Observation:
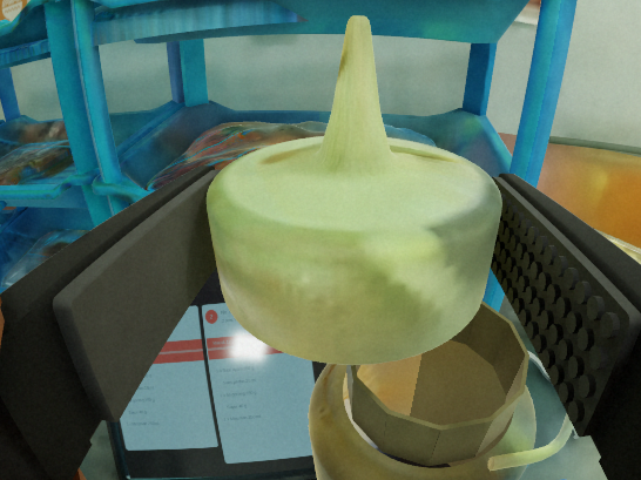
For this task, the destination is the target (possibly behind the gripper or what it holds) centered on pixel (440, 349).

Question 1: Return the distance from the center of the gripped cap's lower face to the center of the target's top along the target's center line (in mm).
33 mm
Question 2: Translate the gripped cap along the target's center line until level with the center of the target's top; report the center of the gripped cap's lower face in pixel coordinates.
(352, 356)
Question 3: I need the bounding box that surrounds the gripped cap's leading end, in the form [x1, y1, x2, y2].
[222, 213, 483, 367]
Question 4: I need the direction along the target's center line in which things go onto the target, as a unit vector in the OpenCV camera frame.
[-0.05, 0.80, 0.60]
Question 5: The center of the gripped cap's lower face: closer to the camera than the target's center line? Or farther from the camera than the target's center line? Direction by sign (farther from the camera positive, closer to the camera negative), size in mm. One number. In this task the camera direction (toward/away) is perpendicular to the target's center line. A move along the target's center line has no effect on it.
-7
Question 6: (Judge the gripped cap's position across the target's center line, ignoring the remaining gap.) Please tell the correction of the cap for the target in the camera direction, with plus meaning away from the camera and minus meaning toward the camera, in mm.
+7 mm
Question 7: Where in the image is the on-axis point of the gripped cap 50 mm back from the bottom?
(357, 61)
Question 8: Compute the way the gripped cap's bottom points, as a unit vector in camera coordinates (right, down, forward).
[-0.04, 0.85, 0.53]
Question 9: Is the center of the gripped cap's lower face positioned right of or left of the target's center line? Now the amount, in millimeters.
left, 26 mm
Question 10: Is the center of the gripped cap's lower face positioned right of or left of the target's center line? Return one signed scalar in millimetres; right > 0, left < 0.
-26
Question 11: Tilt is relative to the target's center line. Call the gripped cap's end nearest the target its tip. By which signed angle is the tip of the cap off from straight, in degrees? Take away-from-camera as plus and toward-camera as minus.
-5°
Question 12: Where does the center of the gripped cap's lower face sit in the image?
(353, 271)
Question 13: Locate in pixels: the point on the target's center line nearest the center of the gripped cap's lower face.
(458, 265)
